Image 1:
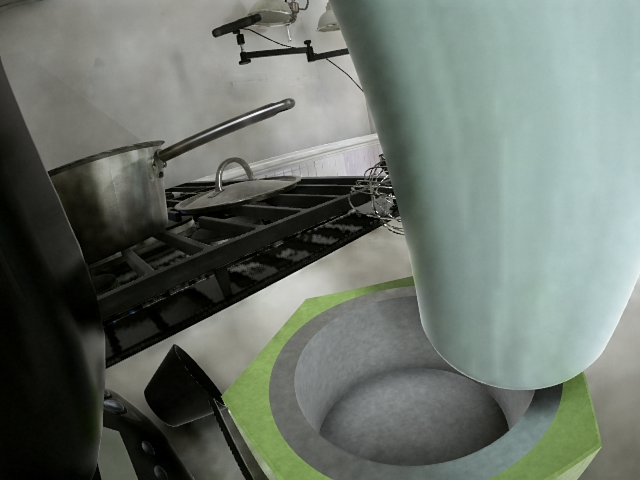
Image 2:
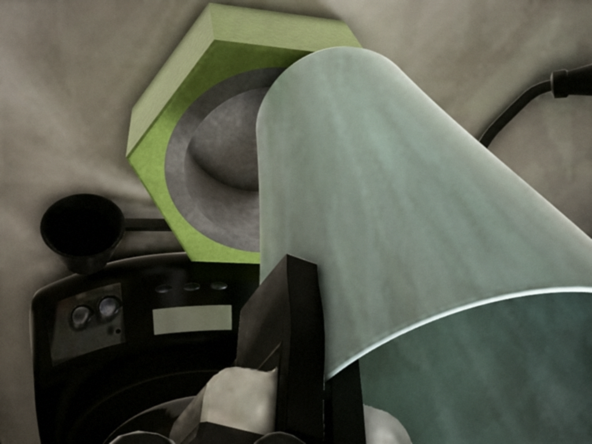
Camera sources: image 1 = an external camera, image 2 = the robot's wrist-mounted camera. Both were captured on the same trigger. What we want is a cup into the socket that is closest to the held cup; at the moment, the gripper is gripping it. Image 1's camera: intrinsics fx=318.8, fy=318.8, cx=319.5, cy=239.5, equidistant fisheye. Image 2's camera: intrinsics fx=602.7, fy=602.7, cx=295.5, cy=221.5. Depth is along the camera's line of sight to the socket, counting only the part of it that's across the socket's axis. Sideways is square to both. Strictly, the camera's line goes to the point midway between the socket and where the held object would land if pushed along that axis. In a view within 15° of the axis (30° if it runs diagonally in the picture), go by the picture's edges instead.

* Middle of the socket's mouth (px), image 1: [415, 358]
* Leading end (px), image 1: [515, 316]
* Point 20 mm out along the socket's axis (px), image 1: [414, 297]
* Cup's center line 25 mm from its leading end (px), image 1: [525, 239]
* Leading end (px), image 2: [334, 118]
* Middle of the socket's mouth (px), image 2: [273, 169]
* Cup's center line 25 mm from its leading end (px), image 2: [351, 156]
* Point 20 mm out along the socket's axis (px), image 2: [280, 197]
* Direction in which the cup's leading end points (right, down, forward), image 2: [-0.18, -0.64, 0.75]
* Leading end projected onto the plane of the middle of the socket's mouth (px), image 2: [331, 112]
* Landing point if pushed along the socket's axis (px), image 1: [513, 331]
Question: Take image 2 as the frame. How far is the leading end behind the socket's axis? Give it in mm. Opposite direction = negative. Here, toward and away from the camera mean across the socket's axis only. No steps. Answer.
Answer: -15.2
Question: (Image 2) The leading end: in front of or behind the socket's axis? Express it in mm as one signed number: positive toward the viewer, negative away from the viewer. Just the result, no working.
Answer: 15.2
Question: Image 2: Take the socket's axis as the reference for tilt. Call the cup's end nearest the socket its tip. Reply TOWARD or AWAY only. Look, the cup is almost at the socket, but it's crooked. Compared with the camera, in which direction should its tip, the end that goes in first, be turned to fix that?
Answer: AWAY
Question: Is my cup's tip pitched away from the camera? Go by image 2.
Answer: No.
